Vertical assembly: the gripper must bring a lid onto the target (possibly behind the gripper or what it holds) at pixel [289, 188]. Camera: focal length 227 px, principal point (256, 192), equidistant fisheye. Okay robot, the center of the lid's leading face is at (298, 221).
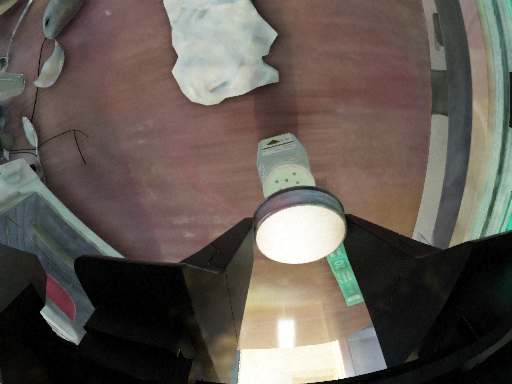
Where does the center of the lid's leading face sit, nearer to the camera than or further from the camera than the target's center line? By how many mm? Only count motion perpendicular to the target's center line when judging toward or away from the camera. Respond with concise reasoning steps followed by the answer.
Leading end at (298, 221), target at (289, 188)
Gap along the axis ≈ 59.0 mm
Pushed straight on, it lands at (287, 178)
Its miss has a component of 10.7 px nearer to the camera
Scale that way ≈ 1.28 px/mm
Offset = 10.7 / 1.28 = 8.4 mm
So: Nearer, 8.4 mm

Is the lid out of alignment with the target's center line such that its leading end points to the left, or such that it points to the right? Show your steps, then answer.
Leading end at (298, 221)
10 mm back along its center line: (301, 237)
If it were straight, that would be at (301, 233)
The difference has a component of 1.9 px to the left
At about 2.23 px/mm, that's 1.9 / 2.23 = 0.9 mm
Its back end leans asin(0.9 / 10) = 5° that way, so its leading end points to the right
So: Right

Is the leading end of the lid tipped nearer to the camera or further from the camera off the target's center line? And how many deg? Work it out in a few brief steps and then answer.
Leading end at (298, 221)
10 mm back along its center line: (301, 237)
If it were straight, that would be at (301, 233)
The difference has a component of 4.3 px further from the camera
At about 1.79 px/mm, that's 4.3 / 1.79 = 2.4 mm
Its back end leans asin(2.4 / 10) = 14° that way, so its leading end points nearer to the camera
So: Nearer, 14°

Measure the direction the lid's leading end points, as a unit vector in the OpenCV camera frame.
[0.04, -0.63, 0.78]

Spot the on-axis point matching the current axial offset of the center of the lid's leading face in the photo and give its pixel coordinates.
(302, 235)
